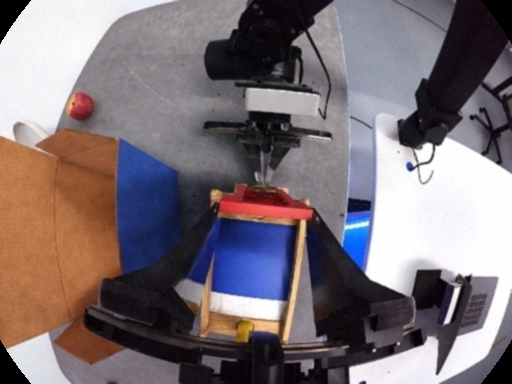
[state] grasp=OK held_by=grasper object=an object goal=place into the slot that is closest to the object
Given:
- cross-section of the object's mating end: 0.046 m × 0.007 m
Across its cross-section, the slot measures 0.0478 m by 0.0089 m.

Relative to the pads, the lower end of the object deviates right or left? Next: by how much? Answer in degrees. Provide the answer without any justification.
left, 1°

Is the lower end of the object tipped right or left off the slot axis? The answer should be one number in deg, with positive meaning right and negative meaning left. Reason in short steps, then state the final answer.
Lower end at (260, 189)
50 mm back along its center line: (262, 196)
If it were straight, that would be at (258, 180)
The difference has a component of 3.8 px right
At about 1.18 px/mm, that's 3.8 / 1.18 = 3.2 mm
Its top leans asin(3.2 / 50) = 4° that way, so its lower end points left
Final answer: -4

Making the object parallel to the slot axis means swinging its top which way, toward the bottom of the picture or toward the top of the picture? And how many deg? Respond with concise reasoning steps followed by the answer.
Lower end at (260, 189)
50 mm back along its center line: (262, 196)
If it were straight, that would be at (258, 180)
The difference has a component of 15.9 px toward the bottom of the picture
At about 1.16 px/mm, that's 15.9 / 1.16 = 13.7 mm
Its top leans asin(13.7 / 50) = 16° that way, so its lower end points toward the top of the picture
Final answer: up, 16°

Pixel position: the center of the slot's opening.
(260, 191)

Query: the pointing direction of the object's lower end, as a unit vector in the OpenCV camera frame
[-0.02, -0.14, 0.99]

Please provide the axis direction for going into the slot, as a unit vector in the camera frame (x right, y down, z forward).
[0.05, 0.13, 0.99]

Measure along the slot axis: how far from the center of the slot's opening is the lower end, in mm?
Hard to tell when looking along the axis: about 0 to 19 mm. A side view would settle it.

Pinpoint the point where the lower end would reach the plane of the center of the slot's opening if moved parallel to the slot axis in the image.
(260, 190)
